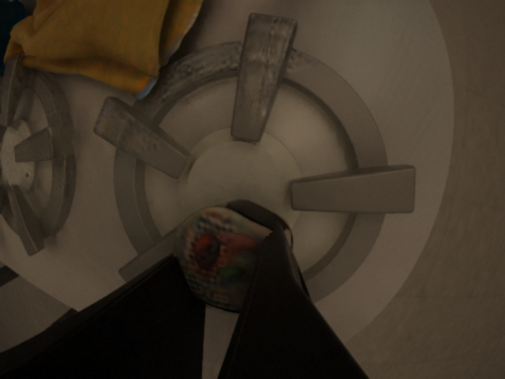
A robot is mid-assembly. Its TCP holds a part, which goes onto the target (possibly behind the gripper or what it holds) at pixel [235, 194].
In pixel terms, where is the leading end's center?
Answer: (248, 243)
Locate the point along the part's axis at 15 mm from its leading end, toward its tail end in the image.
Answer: (240, 262)
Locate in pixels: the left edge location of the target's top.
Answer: (186, 192)
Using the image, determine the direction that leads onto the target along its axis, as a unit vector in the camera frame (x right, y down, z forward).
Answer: [0.15, -0.19, 0.97]
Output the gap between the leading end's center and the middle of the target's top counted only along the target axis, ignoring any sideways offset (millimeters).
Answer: 16
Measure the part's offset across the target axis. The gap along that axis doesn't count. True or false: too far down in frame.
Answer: True
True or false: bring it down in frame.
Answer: False
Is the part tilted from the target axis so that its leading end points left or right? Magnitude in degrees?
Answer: 1 deg right
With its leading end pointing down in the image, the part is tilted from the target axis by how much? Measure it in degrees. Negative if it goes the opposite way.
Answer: 0
